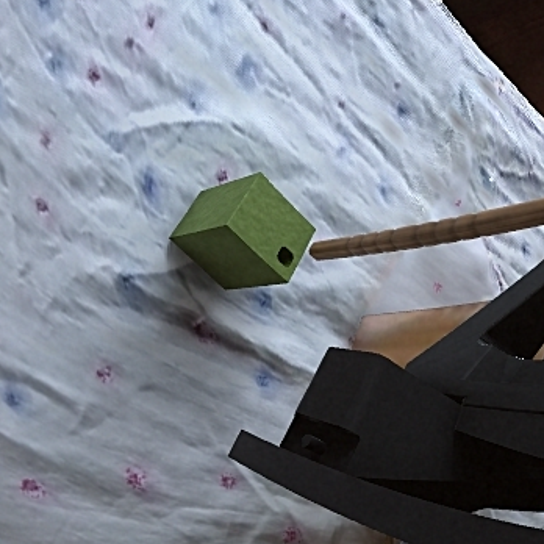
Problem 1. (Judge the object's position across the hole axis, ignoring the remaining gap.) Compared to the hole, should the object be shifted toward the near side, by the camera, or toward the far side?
Toward the near side, 5 mm.

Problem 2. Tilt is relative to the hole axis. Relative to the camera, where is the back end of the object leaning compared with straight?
Toward the camera

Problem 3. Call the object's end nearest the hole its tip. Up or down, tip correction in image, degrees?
Down 2°
